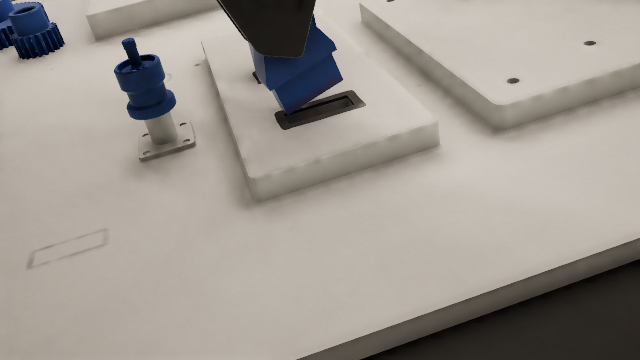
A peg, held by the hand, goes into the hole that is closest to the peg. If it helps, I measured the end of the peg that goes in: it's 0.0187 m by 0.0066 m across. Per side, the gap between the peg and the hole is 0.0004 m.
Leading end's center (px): (311, 93)
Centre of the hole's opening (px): (318, 109)
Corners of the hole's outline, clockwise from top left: (283, 114), (346, 94), (355, 104), (288, 124)
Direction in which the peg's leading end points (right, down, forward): [0.38, 0.71, 0.59]
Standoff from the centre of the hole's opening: 4 mm
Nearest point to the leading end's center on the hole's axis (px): (316, 96)
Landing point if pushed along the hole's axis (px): (314, 106)
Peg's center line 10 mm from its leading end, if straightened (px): (304, 60)

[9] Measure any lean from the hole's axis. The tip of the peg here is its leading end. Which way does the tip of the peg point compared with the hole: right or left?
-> Right

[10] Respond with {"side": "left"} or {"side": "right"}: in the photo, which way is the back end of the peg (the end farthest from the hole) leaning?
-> {"side": "left"}

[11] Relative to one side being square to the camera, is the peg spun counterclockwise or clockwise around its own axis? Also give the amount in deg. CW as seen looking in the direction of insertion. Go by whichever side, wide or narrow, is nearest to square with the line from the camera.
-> 12° counterclockwise

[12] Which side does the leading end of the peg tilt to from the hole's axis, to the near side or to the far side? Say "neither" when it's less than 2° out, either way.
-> Far side

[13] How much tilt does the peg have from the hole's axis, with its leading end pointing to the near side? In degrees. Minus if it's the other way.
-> -4

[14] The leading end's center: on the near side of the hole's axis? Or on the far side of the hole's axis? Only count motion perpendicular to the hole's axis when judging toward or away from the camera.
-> Far side

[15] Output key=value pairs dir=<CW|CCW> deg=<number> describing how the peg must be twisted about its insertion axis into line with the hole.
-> dir=CW deg=8

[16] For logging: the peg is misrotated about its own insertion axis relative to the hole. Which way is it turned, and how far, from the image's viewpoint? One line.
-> counterclockwise 8 degrees
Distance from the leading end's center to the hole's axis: 3 mm
